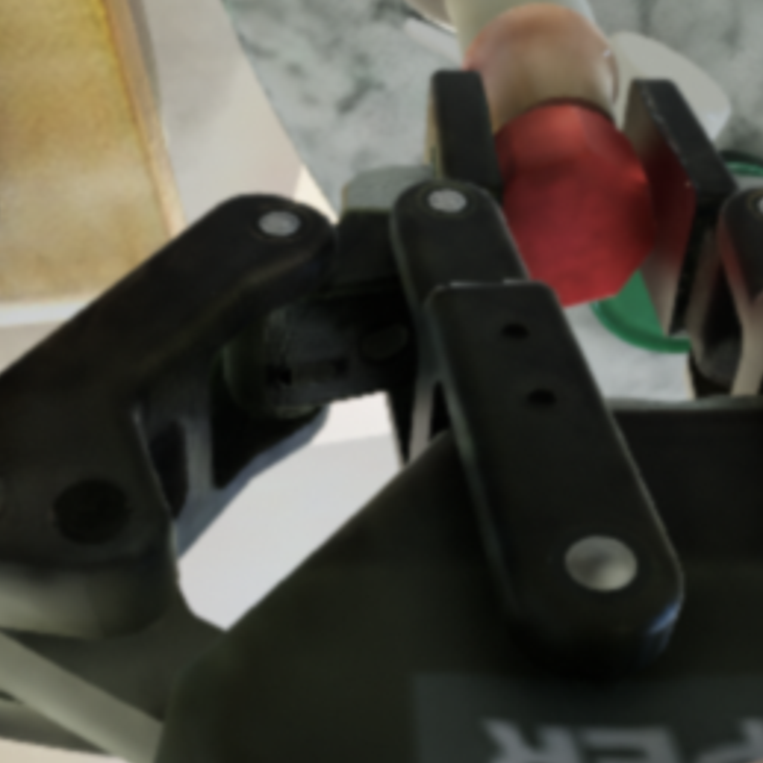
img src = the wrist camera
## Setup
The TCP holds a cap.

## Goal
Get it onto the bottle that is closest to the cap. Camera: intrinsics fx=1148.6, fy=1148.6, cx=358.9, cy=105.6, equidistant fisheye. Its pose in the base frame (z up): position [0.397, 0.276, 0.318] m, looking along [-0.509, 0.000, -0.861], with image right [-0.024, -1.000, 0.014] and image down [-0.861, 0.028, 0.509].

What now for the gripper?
Swing the cap's back end 5° farther from the camera, pivoting on its leading end. Move the cap 2.2 mm right. Then slide it straight on.
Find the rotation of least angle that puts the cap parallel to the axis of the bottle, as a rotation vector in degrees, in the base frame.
[1, -4, 0]
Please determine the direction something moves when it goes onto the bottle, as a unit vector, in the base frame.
[0.00, 0.00, -1.00]
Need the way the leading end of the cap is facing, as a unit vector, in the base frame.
[-0.08, -0.02, -1.00]
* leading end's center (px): (554, 182)
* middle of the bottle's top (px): (560, 148)
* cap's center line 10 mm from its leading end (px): (564, 218)
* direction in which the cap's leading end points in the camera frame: [0.01, -0.44, 0.90]
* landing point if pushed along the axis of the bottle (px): (546, 152)
